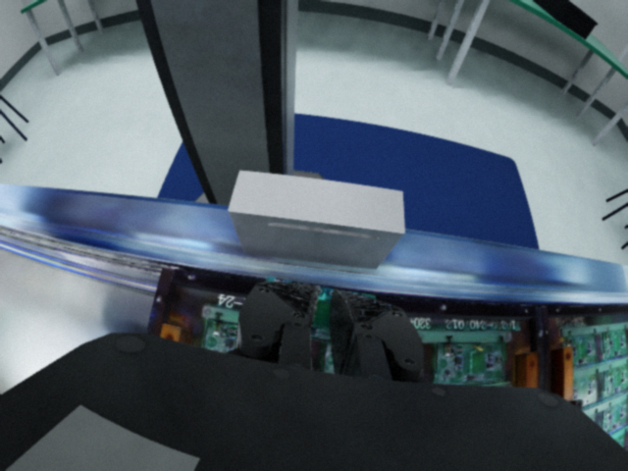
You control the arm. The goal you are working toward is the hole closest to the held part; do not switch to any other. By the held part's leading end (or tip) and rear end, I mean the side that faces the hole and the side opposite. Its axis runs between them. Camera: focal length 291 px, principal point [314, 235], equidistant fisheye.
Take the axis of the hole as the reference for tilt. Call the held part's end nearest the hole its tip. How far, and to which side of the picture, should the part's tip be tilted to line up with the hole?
3.8° to the left

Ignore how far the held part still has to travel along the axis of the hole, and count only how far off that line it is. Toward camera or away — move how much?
14.7 mm toward the camera.

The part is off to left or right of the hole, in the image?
Right

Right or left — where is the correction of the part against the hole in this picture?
Left
